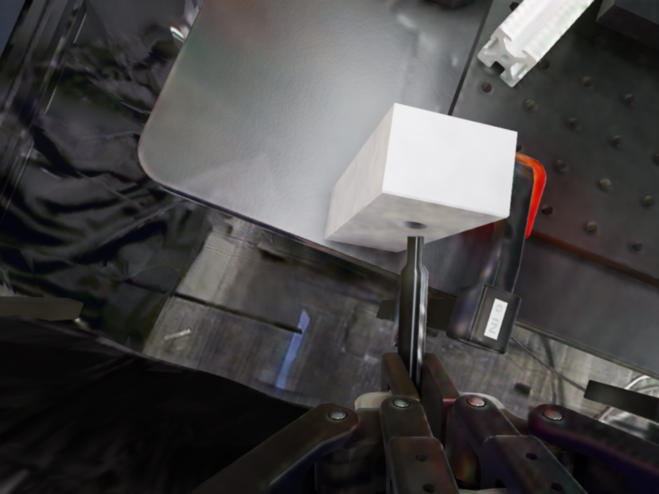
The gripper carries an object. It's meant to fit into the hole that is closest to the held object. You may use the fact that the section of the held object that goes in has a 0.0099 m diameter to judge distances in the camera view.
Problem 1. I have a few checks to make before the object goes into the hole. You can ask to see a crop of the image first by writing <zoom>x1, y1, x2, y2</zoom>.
<zoom>340, 180, 480, 320</zoom>
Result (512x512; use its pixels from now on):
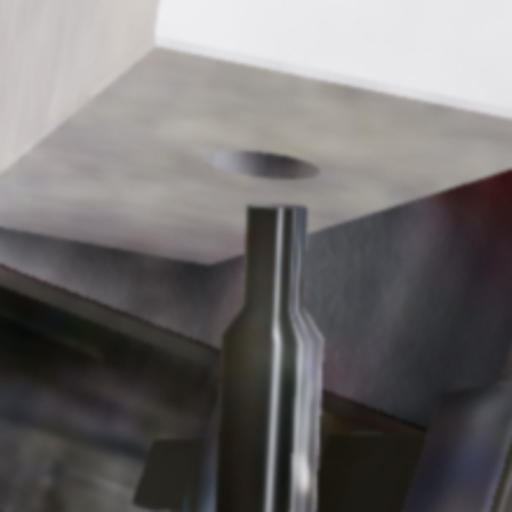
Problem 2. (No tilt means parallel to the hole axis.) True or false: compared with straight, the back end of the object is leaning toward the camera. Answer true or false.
false
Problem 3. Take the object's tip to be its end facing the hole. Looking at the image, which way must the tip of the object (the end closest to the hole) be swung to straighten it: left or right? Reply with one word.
right
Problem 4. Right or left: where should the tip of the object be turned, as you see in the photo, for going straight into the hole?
right
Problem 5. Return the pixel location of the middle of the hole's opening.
(261, 165)
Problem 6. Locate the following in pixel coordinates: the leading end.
(277, 206)
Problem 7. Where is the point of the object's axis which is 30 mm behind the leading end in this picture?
(265, 502)
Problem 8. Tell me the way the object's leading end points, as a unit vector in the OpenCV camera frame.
[0.02, -0.99, -0.10]
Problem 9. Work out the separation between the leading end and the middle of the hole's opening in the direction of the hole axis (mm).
4 mm
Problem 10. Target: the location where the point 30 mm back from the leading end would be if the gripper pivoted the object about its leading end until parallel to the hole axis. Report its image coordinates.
(237, 509)
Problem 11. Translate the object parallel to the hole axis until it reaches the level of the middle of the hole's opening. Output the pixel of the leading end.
(282, 166)
